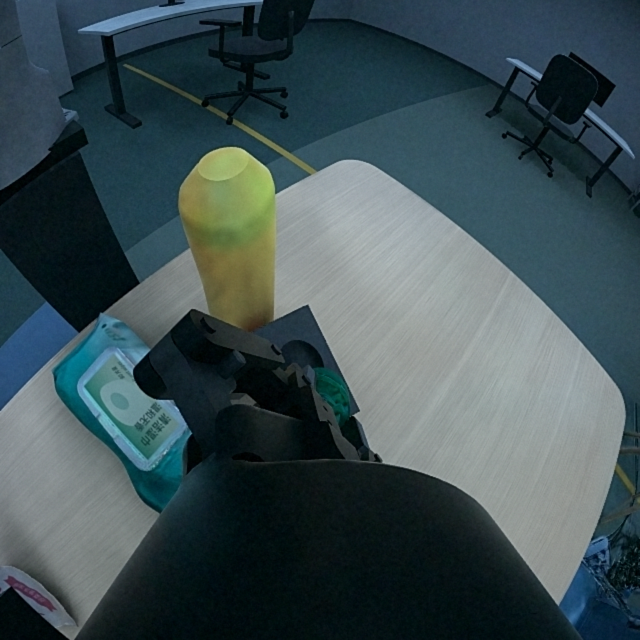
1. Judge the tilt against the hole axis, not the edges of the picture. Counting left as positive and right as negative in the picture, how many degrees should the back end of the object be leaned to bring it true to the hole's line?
-10°

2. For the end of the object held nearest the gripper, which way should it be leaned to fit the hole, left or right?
right

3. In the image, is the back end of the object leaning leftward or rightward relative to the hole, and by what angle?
Leftward, 10°

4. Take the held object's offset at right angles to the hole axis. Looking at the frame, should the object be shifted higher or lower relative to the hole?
Higher

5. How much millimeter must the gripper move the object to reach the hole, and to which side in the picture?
11.4 mm to the left

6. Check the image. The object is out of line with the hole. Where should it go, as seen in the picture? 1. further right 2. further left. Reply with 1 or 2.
2

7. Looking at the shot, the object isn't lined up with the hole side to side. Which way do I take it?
Left
